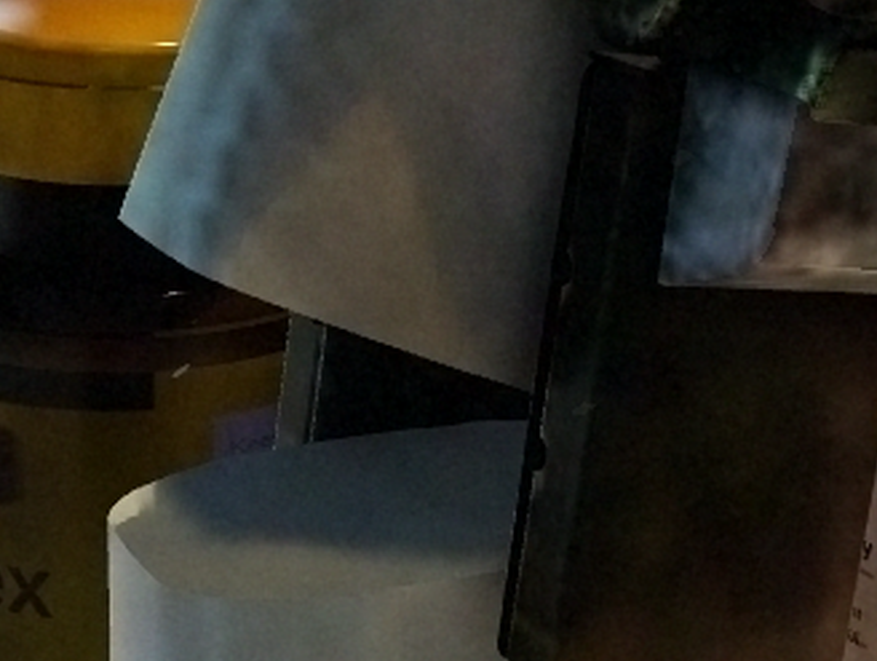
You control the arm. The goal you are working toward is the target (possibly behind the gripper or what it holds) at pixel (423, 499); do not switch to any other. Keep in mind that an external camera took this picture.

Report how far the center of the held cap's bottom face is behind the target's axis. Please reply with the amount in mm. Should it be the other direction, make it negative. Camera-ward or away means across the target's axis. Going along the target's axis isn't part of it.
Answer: -0.7
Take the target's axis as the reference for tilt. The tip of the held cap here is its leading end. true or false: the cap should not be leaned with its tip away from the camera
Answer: false
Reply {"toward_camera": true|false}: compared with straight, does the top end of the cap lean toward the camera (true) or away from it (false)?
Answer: {"toward_camera": false}
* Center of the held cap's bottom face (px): (464, 340)
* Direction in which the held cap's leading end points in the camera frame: [-0.36, 0.93, 0.05]
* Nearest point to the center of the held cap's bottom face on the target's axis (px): (427, 335)
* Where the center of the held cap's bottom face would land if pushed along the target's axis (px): (460, 503)
